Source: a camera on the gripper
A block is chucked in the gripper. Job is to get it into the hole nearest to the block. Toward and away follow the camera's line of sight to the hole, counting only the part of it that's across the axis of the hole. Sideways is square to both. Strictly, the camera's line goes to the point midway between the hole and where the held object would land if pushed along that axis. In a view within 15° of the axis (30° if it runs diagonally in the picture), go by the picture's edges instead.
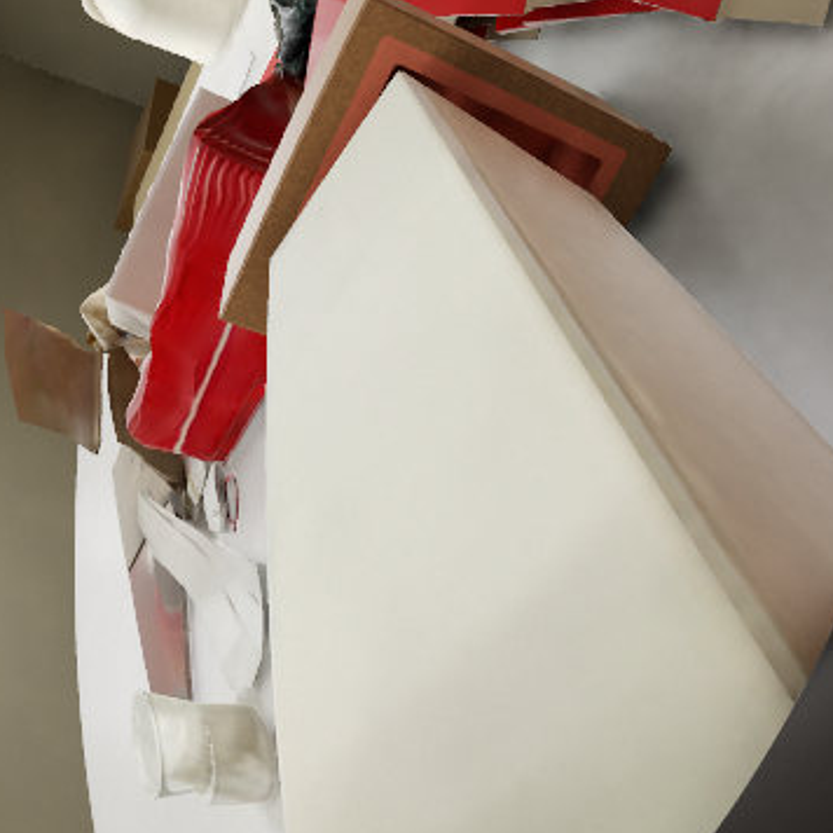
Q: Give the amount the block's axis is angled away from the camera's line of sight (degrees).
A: 30°

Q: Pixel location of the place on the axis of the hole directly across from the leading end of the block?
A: [463, 227]

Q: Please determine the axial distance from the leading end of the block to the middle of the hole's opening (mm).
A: 13 mm

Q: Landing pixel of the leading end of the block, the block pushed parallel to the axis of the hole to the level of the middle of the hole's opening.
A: [429, 212]

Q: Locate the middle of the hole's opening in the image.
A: [454, 211]

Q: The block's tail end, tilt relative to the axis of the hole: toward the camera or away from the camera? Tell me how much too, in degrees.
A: 0°

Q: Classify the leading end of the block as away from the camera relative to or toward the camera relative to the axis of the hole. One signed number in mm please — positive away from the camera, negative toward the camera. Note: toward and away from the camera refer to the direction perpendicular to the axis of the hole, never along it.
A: -3

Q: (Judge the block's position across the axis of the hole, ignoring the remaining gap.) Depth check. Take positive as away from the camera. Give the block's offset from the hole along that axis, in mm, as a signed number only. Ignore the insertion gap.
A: -3

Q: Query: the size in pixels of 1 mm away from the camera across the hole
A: 2.5

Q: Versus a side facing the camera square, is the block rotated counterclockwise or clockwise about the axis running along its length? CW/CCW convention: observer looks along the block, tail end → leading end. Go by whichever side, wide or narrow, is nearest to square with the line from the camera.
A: Counterclockwise

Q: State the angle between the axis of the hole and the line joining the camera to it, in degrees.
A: 28°

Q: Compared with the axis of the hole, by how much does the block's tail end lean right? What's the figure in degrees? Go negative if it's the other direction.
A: 1

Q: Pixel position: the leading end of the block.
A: [436, 229]

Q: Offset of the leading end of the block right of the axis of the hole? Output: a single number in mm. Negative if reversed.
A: -8

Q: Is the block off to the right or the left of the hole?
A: It's off to the left.

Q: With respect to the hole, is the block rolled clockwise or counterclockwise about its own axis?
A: Clockwise

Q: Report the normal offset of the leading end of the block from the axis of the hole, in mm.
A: 9 mm
